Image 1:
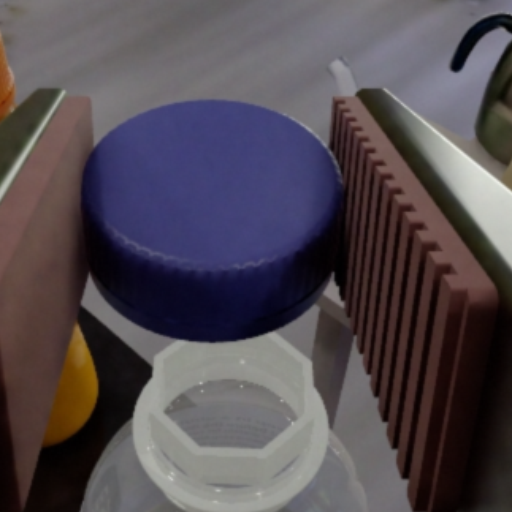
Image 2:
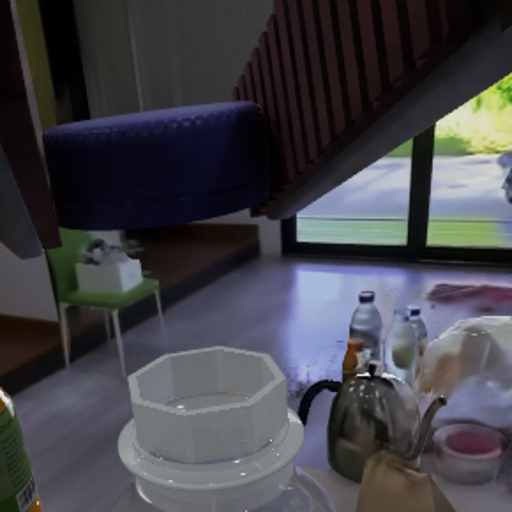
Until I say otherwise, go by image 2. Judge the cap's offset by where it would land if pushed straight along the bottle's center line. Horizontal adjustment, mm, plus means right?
3.9 mm

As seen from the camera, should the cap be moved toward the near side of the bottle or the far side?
near

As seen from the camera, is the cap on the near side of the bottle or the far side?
far
